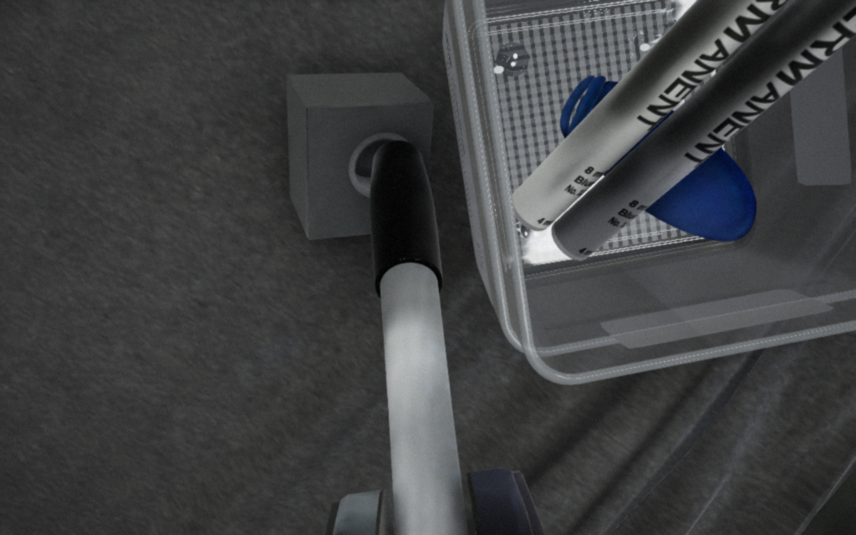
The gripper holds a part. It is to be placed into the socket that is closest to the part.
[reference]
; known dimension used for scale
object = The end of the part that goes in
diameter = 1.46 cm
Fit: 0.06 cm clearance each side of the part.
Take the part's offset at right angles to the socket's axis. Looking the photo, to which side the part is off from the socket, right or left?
Right
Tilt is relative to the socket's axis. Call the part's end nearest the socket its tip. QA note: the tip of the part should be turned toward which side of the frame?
Left
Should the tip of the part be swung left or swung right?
It should be swung left.
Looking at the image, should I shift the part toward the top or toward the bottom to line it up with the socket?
Shift it toward the bottom of the image.
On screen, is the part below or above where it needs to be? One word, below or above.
above
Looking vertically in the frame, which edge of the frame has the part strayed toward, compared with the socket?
The top edge
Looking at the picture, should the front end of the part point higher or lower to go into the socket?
lower
